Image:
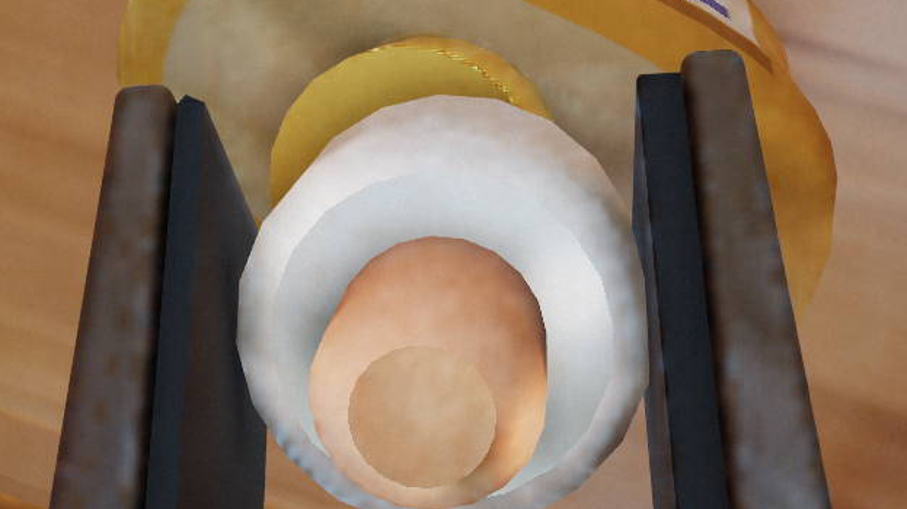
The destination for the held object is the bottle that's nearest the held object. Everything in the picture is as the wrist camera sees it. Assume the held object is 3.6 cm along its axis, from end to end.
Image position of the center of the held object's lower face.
(454, 275)
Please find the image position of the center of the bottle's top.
(402, 186)
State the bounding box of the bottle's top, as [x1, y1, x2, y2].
[268, 46, 541, 321]
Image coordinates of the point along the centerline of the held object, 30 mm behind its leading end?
(428, 386)
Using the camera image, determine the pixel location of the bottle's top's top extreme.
(403, 46)
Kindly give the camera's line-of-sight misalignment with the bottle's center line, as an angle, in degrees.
14°
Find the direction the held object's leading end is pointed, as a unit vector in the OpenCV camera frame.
[0.14, -0.15, 0.98]
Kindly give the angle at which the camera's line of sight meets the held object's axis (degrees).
15°
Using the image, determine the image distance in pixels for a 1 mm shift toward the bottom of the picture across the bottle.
10.9
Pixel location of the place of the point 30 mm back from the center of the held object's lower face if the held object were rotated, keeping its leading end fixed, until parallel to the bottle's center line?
(380, 370)
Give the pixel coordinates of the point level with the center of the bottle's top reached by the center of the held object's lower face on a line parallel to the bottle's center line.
(469, 256)
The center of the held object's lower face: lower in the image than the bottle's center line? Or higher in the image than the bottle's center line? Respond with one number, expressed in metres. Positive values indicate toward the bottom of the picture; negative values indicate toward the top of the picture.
0.006
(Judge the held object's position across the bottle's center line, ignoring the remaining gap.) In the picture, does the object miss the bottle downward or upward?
It misses downward in the picture.
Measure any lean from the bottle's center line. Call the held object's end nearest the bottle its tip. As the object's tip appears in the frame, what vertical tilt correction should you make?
Tip tilted down
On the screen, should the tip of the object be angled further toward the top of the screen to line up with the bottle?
No
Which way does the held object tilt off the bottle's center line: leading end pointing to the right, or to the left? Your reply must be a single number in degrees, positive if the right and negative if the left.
-6
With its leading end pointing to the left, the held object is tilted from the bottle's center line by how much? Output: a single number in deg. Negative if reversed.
6
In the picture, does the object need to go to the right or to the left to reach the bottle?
It needs to go to the left.
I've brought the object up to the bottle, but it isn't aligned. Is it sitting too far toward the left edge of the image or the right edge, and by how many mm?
The right edge, 6 mm
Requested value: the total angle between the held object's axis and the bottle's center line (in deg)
6°
